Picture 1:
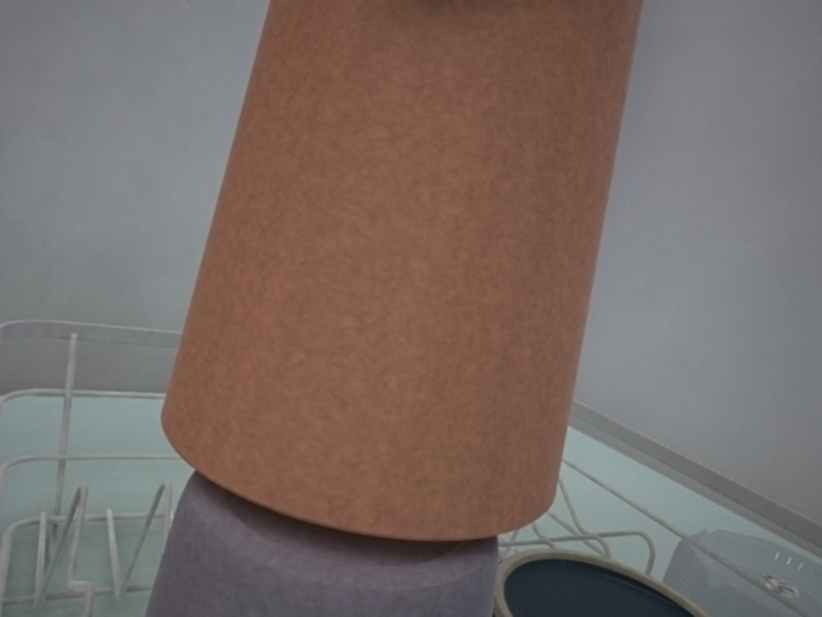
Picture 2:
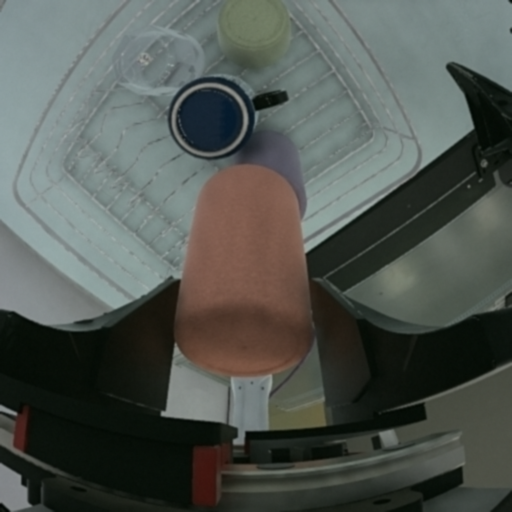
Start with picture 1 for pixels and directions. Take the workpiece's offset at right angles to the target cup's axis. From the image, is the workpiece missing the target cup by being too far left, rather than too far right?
No

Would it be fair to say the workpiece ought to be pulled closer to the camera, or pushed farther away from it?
pulled
